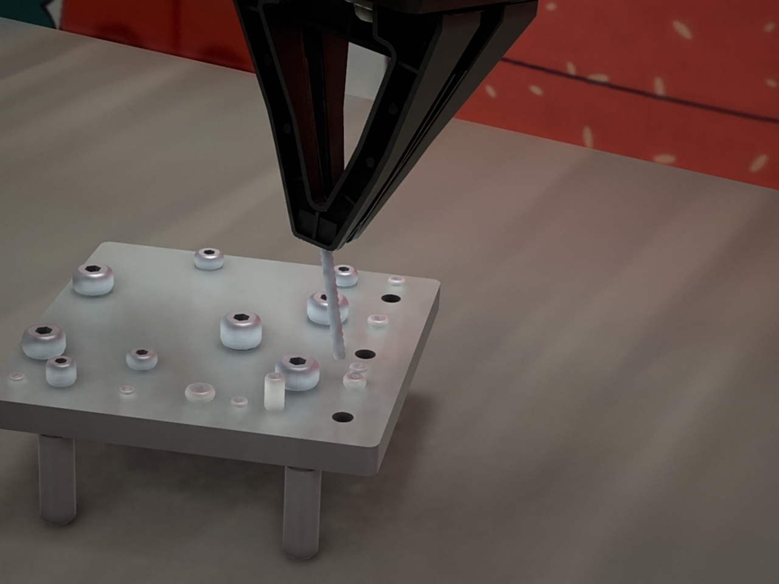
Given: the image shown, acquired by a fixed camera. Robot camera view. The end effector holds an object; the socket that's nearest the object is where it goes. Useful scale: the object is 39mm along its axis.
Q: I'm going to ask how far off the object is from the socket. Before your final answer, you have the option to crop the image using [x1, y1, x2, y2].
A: [210, 160, 480, 430]
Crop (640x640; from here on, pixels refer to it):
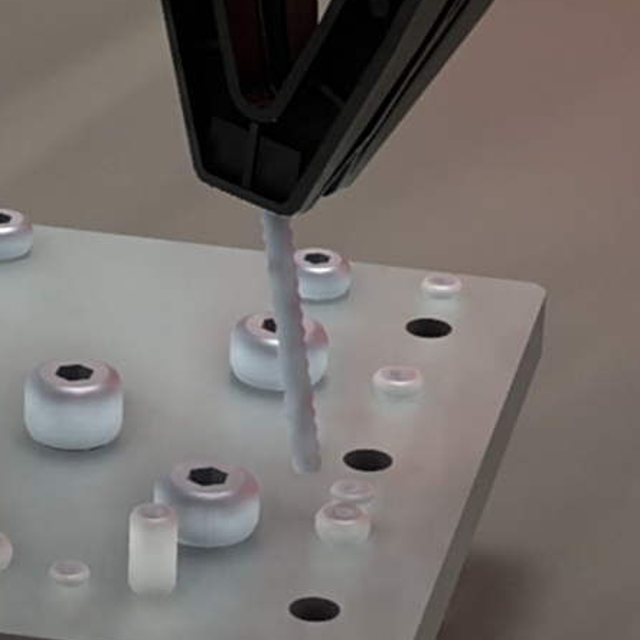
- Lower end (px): (307, 470)
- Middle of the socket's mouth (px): (314, 609)
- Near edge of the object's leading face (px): (307, 473)
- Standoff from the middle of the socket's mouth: 0.017 m
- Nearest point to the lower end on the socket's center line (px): (320, 476)
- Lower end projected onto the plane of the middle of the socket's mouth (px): (301, 603)
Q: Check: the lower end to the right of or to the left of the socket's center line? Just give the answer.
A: Left
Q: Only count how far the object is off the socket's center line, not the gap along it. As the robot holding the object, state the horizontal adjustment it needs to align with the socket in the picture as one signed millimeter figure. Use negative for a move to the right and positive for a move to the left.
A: -2 mm
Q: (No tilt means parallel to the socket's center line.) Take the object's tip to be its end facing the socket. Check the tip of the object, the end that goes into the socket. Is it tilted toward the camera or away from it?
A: Toward the camera
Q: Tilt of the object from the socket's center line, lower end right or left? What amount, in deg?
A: 10 deg right
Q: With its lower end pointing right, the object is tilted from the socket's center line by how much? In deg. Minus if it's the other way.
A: +10
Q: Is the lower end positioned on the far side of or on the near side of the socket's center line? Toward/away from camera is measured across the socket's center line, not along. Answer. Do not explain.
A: Far side
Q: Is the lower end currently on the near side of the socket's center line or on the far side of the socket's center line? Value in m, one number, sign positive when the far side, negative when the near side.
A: +0.001
